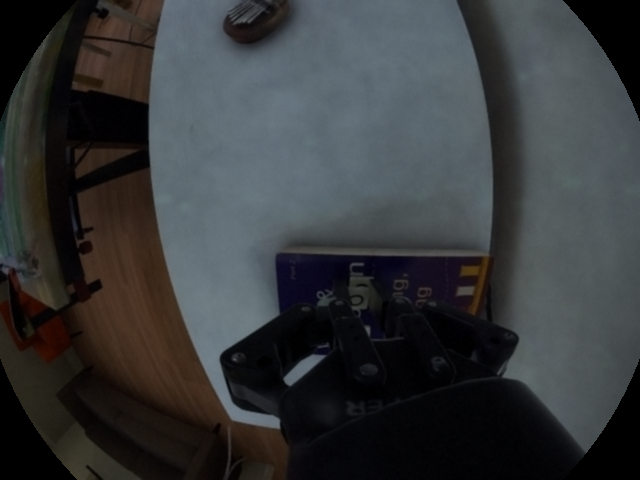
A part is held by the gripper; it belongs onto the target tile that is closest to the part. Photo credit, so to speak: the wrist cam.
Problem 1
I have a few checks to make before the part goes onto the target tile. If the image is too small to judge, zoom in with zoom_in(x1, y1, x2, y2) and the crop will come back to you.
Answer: zoom_in(300, 230, 400, 330)
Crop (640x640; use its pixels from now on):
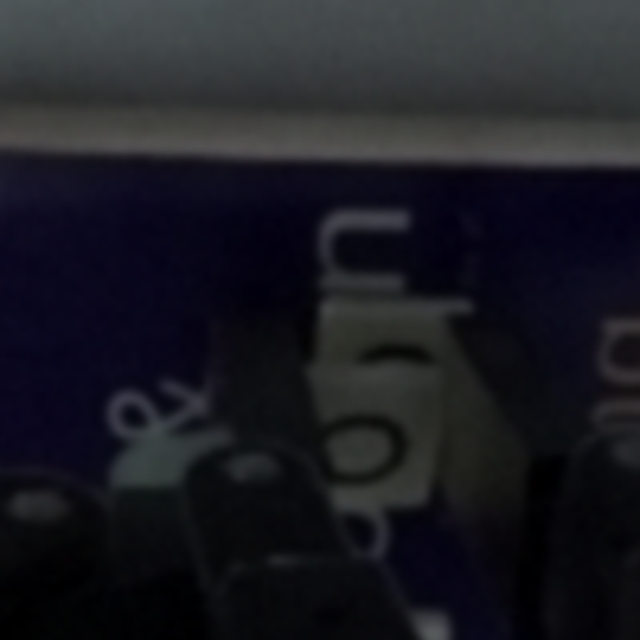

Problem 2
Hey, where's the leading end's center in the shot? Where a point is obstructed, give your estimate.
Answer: (353, 427)

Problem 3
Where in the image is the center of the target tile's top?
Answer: (395, 382)

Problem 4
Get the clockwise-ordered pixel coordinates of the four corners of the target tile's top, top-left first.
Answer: (320, 308), (480, 311), (466, 451), (313, 449)

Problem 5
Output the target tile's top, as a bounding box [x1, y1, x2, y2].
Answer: [313, 308, 480, 451]

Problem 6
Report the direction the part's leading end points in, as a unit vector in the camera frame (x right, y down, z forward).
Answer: [0.00, -0.42, 0.91]

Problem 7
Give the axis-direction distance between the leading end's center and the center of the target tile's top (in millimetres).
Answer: 9

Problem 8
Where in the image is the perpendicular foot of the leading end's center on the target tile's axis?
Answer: (400, 417)

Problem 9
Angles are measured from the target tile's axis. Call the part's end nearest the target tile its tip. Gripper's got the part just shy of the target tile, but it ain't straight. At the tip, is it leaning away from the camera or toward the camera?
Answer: Toward

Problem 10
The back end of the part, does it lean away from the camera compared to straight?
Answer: Yes

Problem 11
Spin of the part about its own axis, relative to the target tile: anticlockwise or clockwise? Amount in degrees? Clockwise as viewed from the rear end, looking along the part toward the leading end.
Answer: 1.9° clockwise
